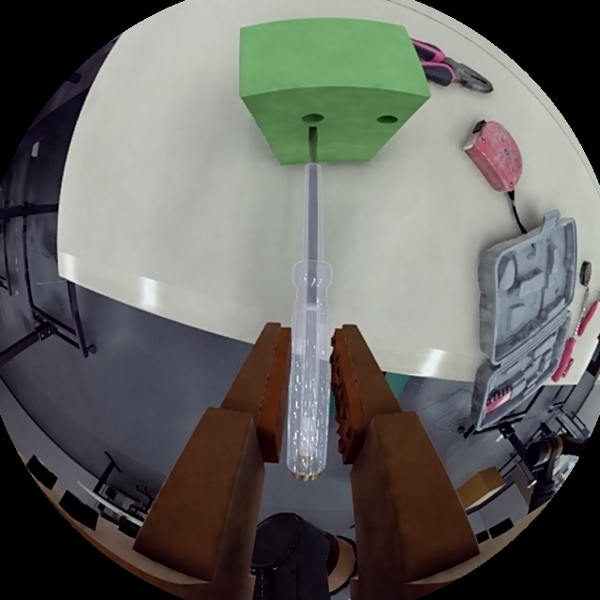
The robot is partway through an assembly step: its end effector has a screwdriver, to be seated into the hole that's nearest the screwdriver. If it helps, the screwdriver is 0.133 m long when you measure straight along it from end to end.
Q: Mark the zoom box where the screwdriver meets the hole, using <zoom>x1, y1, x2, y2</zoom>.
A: <zoom>260, 90, 370, 200</zoom>
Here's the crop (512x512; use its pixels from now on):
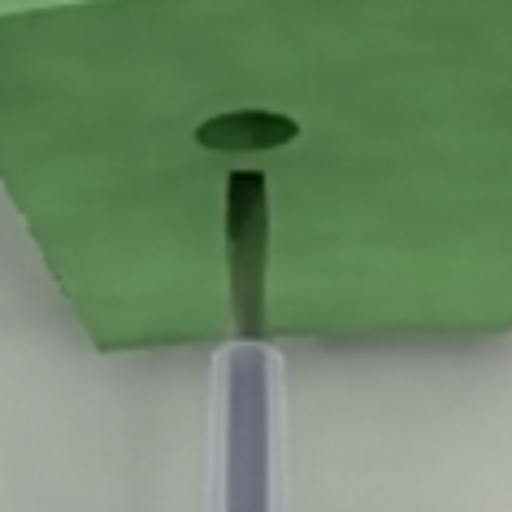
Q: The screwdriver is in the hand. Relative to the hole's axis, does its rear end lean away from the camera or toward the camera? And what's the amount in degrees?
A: Toward, 23 degrees
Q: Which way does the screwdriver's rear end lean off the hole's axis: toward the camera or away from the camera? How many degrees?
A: Toward, 23 degrees
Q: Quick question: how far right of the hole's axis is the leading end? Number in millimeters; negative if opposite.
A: -0.4
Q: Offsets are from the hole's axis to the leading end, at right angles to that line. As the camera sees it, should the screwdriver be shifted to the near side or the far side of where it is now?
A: the near side
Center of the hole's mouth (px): (246, 132)
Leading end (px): (246, 172)
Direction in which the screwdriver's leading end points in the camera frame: [0.02, -1.00, 0.07]
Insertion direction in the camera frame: [-0.08, -0.94, -0.32]
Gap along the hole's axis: 1.7 mm
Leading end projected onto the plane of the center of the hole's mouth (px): (244, 157)
